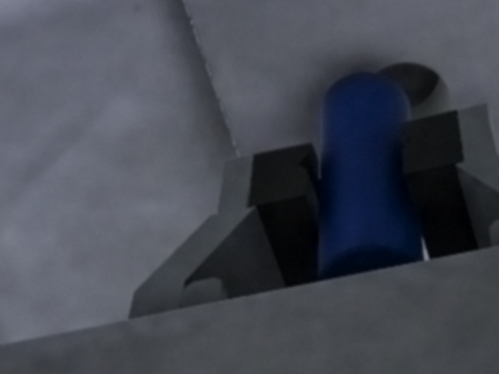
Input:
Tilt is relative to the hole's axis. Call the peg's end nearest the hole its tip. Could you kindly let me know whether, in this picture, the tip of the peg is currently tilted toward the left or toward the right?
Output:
The tip is tilted toward the right.
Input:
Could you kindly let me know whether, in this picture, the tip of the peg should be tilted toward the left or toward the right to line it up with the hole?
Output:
The tip should be tilted toward the left.
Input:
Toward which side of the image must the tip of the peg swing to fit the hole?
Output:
Left
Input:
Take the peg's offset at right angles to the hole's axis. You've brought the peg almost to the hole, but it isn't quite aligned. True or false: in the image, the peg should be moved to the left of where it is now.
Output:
False
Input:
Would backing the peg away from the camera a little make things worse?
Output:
No
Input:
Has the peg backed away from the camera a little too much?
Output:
No
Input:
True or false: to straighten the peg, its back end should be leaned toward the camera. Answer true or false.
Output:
true
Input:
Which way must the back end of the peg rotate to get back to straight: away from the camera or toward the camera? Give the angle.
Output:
Toward the camera, 5°
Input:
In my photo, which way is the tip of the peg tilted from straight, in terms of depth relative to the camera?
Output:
Toward the camera
